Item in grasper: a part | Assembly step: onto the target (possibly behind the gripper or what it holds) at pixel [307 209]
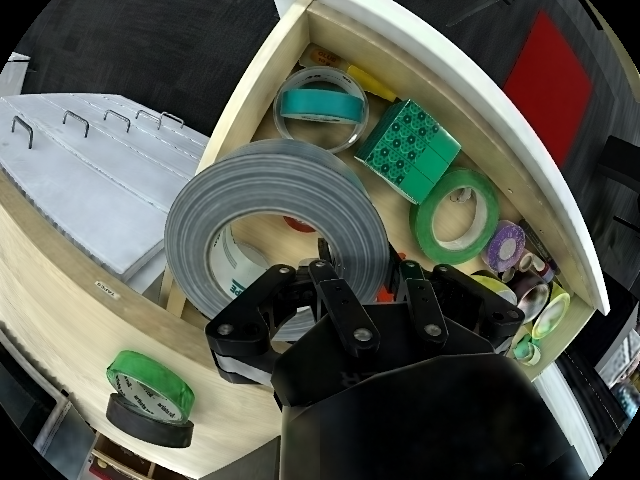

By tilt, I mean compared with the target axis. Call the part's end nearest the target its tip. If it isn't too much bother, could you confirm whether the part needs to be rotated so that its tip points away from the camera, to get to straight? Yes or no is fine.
Yes
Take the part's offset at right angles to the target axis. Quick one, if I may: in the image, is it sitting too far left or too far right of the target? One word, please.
left
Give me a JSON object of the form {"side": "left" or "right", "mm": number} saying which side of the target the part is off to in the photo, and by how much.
{"side": "left", "mm": 18}
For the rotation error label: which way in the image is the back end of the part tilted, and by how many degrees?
Right, 3°
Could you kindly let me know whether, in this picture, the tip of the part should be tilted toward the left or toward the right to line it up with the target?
The tip should be tilted toward the right.
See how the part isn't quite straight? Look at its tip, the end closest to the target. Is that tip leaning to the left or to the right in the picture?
Left
